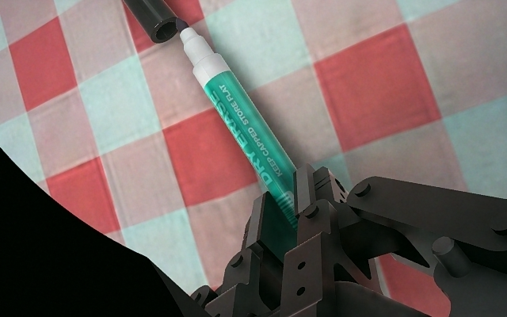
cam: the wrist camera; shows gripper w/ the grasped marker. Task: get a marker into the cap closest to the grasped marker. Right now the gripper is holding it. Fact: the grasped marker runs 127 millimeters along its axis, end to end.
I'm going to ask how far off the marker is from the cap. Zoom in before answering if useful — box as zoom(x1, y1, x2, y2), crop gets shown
zoom(120, 0, 220, 100)
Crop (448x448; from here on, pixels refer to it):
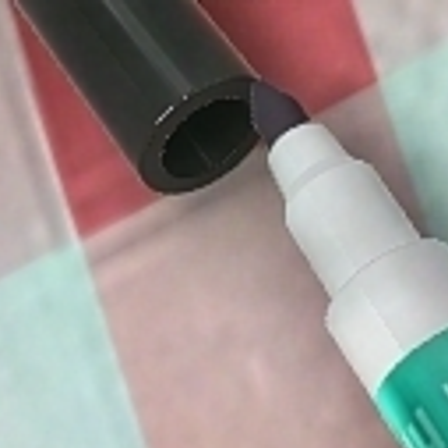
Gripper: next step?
Swing the marker's tail end 4° right, pivoting on its leading end. Move the marker 7 mm left and 4 mm away from the camera. Then push it straight in.
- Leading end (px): (256, 83)
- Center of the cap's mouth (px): (207, 139)
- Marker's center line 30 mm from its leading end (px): (407, 315)
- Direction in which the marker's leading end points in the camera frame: [-0.53, -0.83, 0.18]
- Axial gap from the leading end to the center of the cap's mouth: 1 mm
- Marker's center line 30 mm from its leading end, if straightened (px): (424, 300)
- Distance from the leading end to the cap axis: 8 mm
